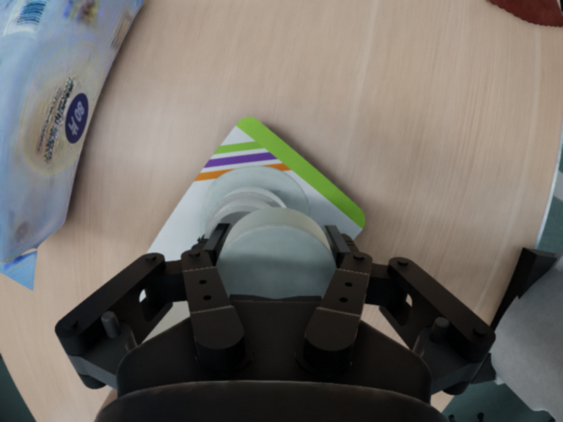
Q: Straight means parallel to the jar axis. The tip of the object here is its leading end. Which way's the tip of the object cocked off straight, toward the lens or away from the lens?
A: Toward
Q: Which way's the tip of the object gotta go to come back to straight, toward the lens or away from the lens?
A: Away
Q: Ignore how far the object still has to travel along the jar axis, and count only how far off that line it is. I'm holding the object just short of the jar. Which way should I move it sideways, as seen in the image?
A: Left.
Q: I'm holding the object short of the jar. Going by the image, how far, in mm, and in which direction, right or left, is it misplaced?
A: 16.8 mm, right
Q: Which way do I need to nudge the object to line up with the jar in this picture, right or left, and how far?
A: Left, 16.8 mm
